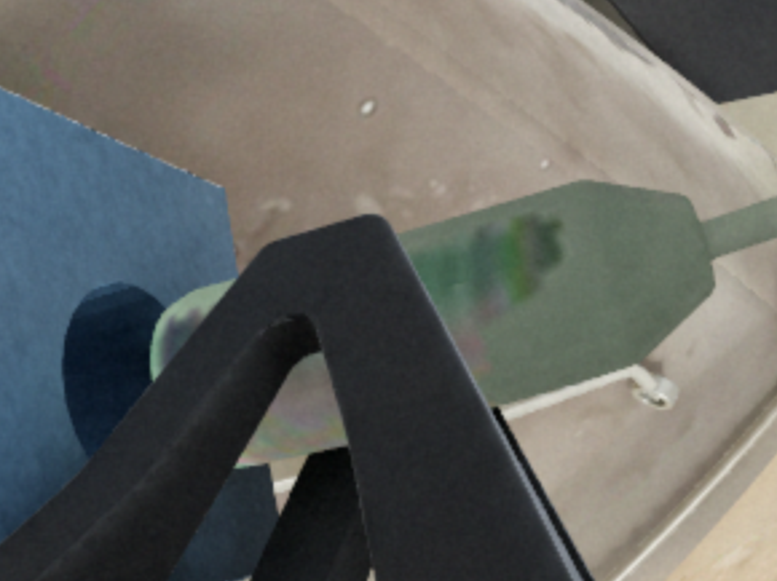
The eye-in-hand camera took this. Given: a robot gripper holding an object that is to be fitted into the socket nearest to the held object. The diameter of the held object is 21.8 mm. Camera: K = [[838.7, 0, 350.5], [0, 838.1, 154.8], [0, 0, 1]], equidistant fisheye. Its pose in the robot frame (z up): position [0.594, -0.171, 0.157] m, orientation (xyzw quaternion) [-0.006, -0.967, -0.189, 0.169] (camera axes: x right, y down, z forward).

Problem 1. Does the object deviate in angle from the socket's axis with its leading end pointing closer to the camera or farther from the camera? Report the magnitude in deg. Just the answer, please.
2° closer
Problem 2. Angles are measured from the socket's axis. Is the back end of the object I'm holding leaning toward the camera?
No.
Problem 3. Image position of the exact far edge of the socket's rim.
[200, 378]
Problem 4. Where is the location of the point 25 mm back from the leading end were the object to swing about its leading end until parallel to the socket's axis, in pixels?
[388, 337]
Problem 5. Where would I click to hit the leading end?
[198, 383]
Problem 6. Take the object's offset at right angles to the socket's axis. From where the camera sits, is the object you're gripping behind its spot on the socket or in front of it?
Behind
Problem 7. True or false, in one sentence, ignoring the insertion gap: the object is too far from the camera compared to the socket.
True, it is too far from the camera.
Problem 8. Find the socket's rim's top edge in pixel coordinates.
[115, 281]
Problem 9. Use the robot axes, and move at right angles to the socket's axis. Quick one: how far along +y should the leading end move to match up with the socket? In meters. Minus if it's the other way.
-0.004
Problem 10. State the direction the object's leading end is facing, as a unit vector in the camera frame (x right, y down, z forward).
[-0.90, 0.31, 0.30]
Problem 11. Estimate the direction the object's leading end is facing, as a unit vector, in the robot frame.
[0.78, 0.45, -0.44]
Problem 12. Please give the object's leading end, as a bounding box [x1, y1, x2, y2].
[146, 300, 243, 467]
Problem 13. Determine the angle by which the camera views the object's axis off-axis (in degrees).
58
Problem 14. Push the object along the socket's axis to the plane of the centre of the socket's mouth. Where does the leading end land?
[186, 386]
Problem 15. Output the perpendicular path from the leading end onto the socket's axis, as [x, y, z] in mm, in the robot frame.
[6.0, -4.4, 5.6]
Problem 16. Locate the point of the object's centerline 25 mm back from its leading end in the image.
[390, 335]
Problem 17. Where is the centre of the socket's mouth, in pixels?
[140, 391]
